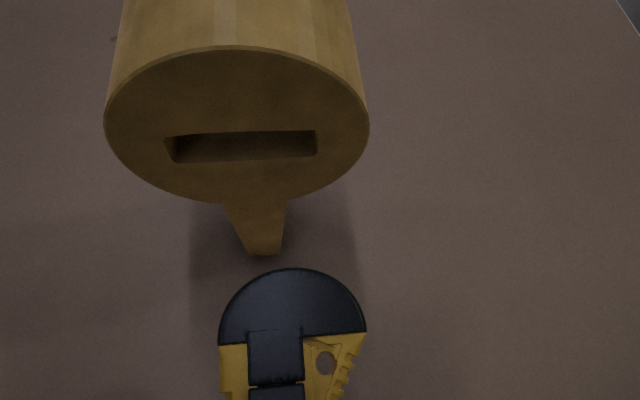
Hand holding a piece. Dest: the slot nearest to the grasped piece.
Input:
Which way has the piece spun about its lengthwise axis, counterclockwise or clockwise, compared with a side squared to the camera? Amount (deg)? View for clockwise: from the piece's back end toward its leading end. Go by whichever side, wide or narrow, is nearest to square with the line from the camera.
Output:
1° clockwise

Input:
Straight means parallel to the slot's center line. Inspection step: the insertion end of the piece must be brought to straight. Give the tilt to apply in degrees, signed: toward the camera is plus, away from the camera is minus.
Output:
-6°

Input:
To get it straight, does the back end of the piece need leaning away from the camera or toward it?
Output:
Toward the camera

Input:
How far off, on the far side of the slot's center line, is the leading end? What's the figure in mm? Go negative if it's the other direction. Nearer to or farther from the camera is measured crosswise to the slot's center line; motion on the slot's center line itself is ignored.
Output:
15

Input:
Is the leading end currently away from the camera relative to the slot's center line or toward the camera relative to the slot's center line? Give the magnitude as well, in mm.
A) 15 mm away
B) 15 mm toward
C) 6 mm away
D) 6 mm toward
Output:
A

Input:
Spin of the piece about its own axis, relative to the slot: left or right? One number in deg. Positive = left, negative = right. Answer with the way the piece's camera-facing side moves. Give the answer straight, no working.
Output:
-1

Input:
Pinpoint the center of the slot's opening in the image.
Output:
[243, 146]

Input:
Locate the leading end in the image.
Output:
[288, 270]

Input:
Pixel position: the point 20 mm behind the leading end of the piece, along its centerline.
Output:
[293, 343]

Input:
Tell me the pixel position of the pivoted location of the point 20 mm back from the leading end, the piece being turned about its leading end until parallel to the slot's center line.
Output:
[293, 342]

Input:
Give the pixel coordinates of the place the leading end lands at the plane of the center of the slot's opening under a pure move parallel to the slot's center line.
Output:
[282, 173]
